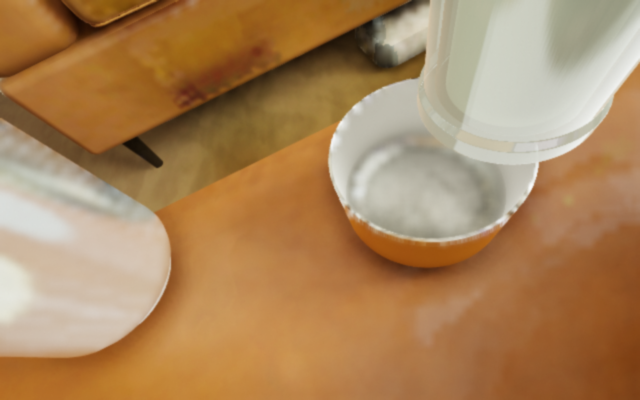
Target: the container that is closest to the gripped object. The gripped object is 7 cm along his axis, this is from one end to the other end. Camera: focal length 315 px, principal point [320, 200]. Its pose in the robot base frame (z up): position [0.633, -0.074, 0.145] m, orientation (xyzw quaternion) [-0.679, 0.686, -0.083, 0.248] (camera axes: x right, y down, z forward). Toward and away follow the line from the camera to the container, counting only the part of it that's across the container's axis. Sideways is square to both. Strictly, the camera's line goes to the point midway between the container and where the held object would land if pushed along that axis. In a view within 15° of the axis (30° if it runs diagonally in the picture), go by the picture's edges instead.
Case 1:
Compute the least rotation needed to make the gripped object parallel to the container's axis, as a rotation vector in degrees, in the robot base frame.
[-1, 0, 0]

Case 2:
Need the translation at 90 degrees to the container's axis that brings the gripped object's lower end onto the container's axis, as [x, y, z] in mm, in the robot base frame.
[4.2, 13.3, 0.0]

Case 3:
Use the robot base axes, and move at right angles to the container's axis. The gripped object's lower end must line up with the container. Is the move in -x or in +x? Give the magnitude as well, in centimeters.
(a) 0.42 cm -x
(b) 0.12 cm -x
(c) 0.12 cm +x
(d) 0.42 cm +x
d

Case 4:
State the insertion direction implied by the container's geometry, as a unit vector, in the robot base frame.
[0.00, 0.00, -1.00]
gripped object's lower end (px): [502, 97]
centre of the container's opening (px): [425, 148]
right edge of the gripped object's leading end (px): [601, 106]
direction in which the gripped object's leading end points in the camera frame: [0.22, 0.46, 0.86]
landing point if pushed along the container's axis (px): [480, 155]
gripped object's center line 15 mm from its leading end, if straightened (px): [527, 29]
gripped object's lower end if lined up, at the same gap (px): [430, 91]
